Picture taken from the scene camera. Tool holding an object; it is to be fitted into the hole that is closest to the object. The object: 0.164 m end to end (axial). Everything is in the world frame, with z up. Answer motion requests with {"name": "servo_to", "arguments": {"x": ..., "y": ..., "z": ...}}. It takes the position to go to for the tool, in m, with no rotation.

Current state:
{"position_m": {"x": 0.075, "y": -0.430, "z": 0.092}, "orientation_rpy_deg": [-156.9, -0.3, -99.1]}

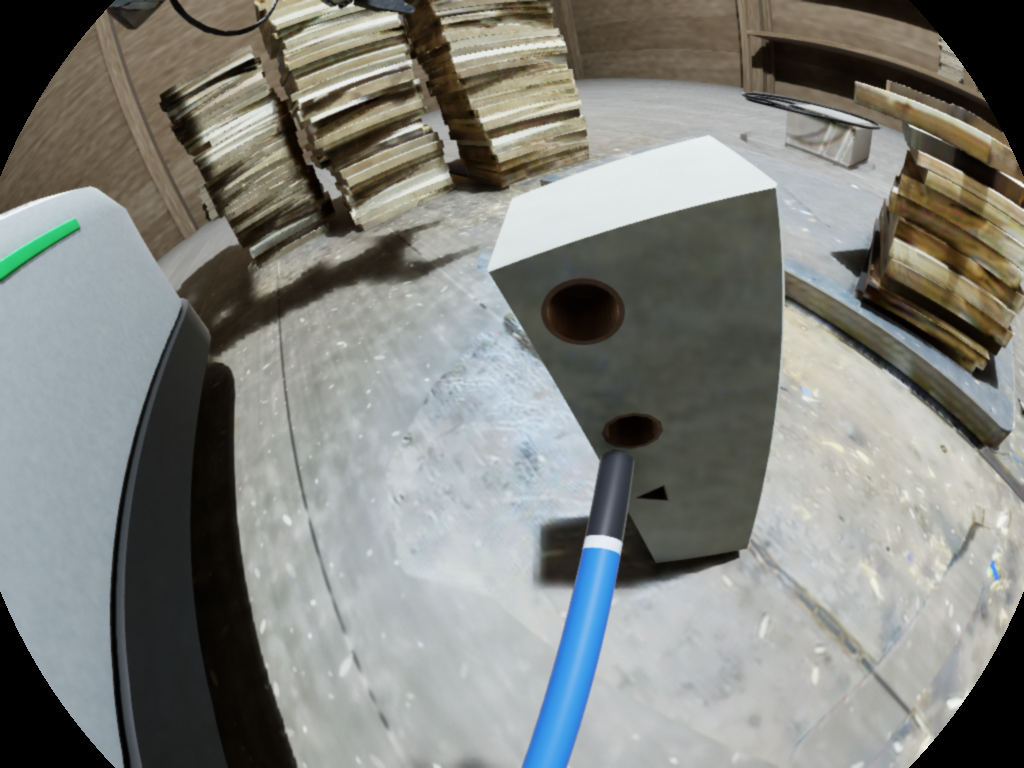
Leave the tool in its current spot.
{"name": "servo_to", "arguments": {"x": 0.075, "y": -0.430, "z": 0.092}}
